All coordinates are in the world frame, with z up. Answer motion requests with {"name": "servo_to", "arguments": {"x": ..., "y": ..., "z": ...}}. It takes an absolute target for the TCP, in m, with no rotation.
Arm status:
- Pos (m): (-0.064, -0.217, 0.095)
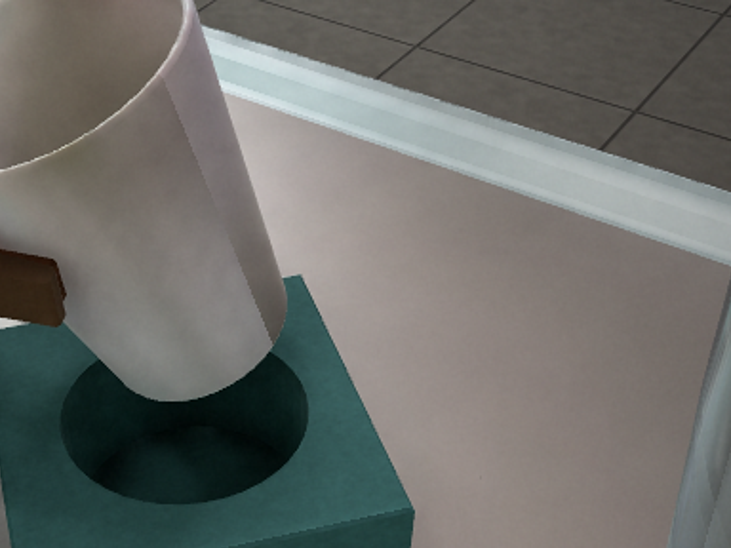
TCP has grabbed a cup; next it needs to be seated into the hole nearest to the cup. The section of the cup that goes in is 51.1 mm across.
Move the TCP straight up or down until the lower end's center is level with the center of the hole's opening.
{"name": "servo_to", "arguments": {"x": -0.064, "y": -0.217, "z": 0.086}}
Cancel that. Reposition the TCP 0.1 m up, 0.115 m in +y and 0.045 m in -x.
{"name": "servo_to", "arguments": {"x": -0.109, "y": -0.102, "z": 0.195}}
